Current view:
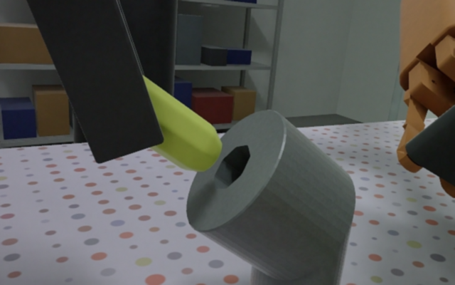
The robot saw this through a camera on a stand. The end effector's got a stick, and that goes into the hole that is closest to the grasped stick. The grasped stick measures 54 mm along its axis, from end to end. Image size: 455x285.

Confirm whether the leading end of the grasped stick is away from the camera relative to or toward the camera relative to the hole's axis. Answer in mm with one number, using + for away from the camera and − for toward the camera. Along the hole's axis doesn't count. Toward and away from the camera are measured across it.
+1

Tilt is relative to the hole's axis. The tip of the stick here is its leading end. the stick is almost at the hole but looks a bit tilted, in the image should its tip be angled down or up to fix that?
its tip should be angled down.

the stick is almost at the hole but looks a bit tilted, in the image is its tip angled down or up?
its tip is angled up.

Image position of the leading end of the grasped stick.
(212, 157)

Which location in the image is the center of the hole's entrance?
(231, 166)

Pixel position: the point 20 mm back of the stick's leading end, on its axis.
(168, 127)

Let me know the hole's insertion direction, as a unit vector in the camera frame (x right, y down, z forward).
[0.73, 0.56, 0.40]

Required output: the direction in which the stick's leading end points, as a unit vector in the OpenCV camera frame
[0.76, 0.54, 0.34]

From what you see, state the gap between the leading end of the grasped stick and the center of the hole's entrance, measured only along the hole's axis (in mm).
8 mm

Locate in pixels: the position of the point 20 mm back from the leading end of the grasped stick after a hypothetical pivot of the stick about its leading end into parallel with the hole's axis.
(169, 126)

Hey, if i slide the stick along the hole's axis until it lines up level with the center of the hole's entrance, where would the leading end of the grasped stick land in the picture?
(228, 169)
